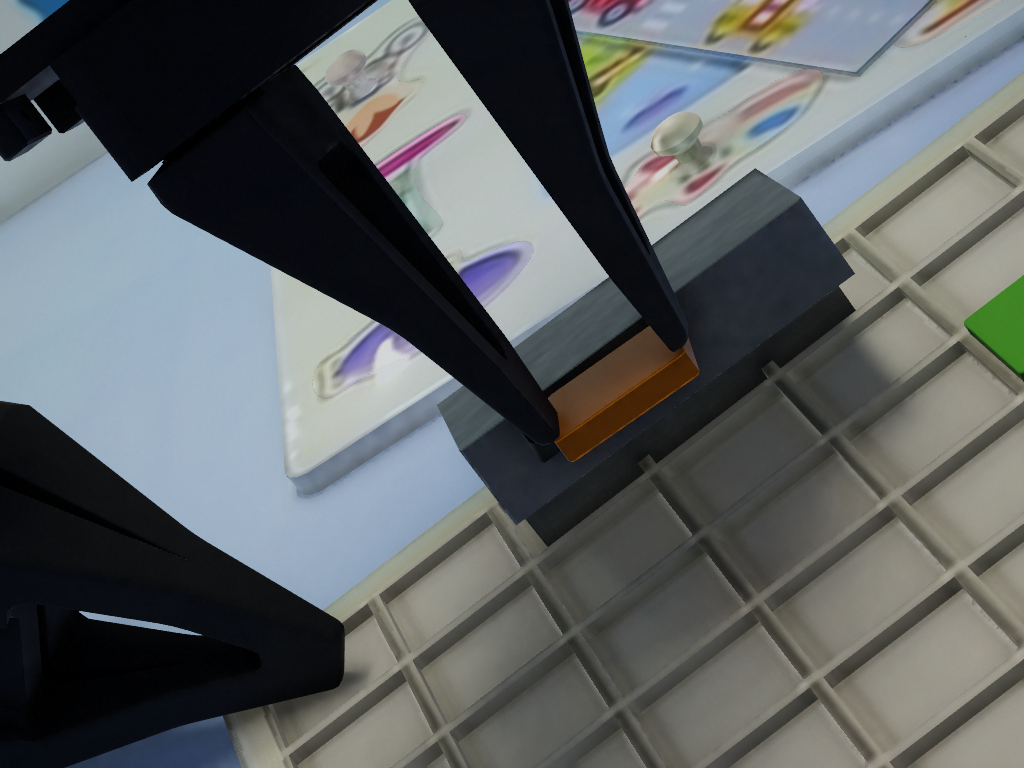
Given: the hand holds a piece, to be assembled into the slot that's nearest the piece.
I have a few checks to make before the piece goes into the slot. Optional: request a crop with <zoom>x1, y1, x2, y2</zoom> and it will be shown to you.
<zoom>410, 240, 780, 610</zoom>
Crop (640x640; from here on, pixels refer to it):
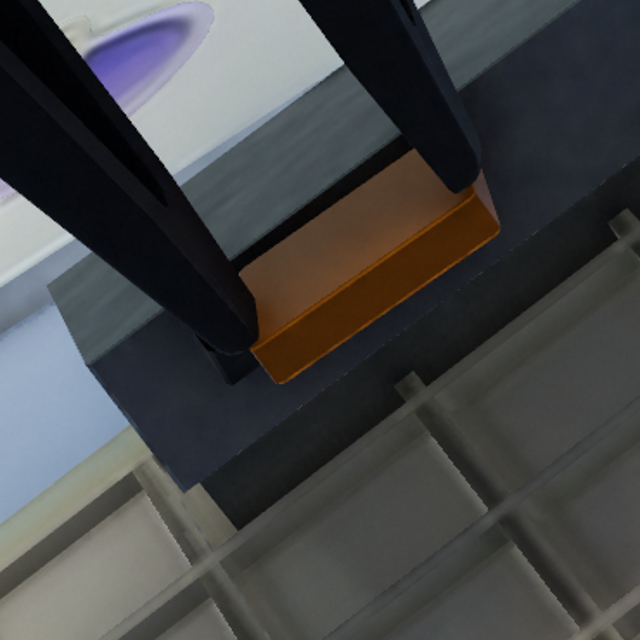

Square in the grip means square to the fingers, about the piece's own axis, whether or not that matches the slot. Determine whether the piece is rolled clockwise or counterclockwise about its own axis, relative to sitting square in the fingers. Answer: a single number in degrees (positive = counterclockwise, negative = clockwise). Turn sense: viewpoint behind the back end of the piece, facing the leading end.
-1

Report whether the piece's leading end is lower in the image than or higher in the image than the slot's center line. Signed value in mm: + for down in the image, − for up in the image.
-7.2

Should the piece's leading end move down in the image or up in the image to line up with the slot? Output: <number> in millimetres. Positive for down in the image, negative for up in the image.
7.2

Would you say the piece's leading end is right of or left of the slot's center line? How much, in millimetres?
Right, 2.6 mm

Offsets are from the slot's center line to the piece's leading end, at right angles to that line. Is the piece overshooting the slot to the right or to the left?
right

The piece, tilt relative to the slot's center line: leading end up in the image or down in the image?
Up

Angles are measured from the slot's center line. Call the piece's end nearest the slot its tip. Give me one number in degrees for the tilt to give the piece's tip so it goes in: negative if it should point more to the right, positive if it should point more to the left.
+5°

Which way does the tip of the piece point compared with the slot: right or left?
Right

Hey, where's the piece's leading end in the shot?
(357, 214)

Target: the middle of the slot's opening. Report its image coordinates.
(323, 277)

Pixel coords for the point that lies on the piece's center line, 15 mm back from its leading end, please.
(368, 258)

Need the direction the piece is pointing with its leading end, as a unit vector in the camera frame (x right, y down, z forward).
[-0.03, -0.28, 0.96]

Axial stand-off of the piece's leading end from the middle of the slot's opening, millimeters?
Can't tell exactly from nearly end-on: probably 0 to 27 mm. A side view would settle it.

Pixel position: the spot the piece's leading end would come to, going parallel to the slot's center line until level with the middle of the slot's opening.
(350, 205)
